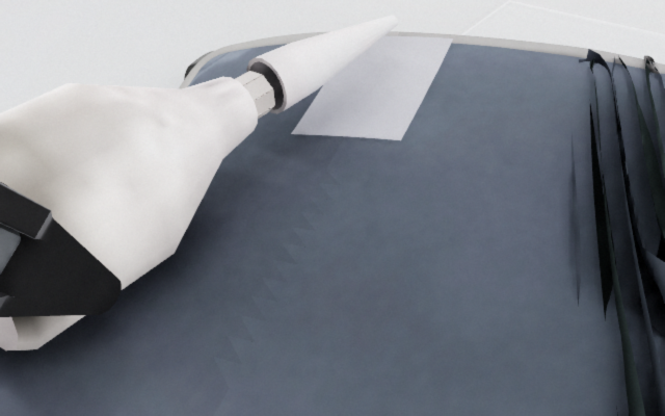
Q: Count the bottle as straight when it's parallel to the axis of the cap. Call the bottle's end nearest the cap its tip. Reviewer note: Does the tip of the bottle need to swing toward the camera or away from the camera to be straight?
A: The tip needs to swing 6.0° toward the camera.
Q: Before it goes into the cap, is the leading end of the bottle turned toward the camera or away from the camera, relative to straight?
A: away
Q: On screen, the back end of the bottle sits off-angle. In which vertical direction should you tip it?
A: Up
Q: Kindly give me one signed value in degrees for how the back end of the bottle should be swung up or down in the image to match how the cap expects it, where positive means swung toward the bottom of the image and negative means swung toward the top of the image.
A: -2.0°
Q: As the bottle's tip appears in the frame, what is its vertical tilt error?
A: Tip tilted up
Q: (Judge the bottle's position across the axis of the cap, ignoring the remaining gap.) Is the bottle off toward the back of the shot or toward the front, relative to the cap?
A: Toward the back
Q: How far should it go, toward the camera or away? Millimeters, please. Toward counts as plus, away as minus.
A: +2.2 mm
